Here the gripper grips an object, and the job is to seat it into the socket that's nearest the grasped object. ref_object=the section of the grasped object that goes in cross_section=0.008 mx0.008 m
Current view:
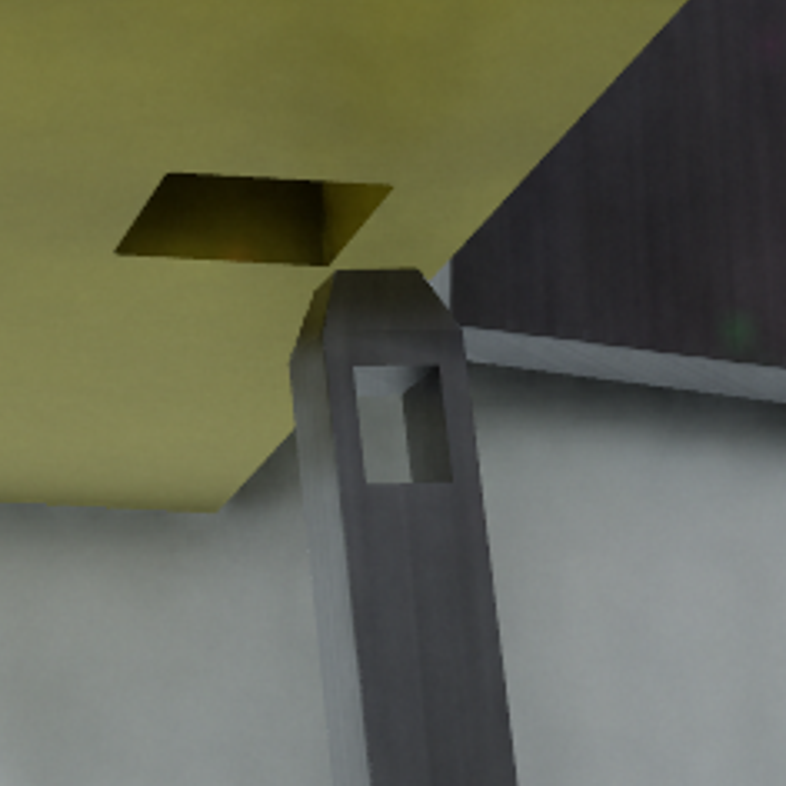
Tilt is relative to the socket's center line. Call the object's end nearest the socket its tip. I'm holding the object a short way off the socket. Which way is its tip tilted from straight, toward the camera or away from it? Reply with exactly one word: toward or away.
toward

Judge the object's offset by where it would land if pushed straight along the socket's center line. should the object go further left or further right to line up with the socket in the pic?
further left

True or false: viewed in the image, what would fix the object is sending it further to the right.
False

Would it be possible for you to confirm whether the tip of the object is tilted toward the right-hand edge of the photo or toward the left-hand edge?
It is tilted toward the left-hand edge.

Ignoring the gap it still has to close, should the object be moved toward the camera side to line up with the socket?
No
